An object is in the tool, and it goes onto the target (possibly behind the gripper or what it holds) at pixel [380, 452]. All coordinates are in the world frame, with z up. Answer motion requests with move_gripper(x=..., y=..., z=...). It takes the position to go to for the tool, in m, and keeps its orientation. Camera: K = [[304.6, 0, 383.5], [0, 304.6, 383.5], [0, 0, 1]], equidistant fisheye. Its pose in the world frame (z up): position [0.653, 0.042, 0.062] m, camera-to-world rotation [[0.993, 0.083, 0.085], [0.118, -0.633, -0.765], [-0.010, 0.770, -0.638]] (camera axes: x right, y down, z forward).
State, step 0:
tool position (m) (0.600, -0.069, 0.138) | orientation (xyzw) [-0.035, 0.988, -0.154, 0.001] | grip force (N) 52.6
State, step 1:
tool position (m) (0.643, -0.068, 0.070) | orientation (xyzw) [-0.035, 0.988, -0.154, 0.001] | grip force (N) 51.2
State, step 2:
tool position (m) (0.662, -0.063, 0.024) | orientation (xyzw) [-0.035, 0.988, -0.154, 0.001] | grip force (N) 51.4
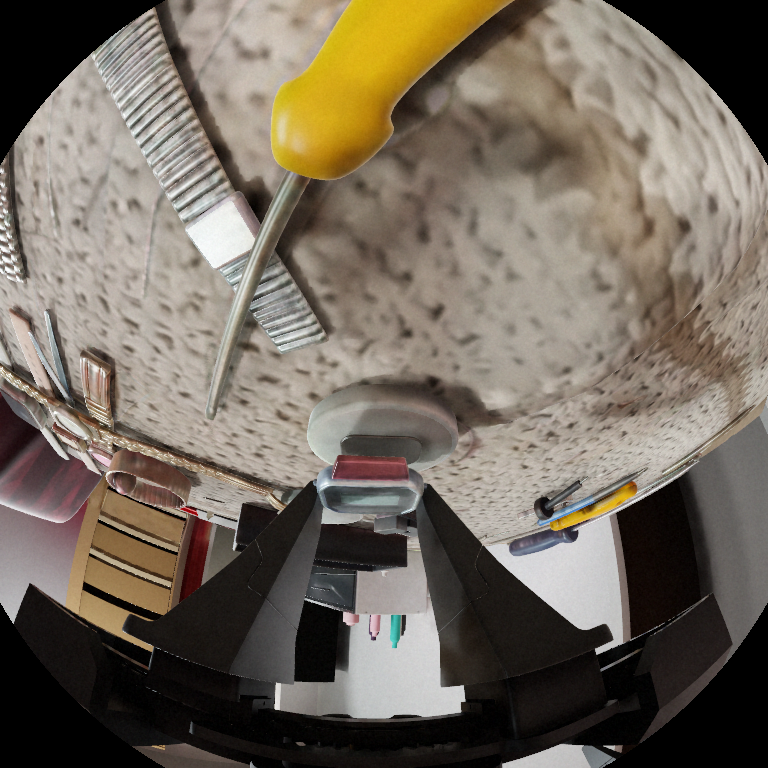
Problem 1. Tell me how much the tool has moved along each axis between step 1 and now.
(0.019, 0.005, -0.046)
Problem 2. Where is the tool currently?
(0.662, -0.063, 0.024)
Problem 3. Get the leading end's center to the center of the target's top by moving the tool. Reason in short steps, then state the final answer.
Now at (0.662, -0.063, 0.024)
Move by (0.004, 0.000, -0.012)
x: 0.662 + 0.004 = 0.666
y: -0.063 + 0.000 = -0.063
z: 0.024 - 0.012 = 0.012
Answer: move_gripper(x=0.666, y=-0.063, z=0.012)
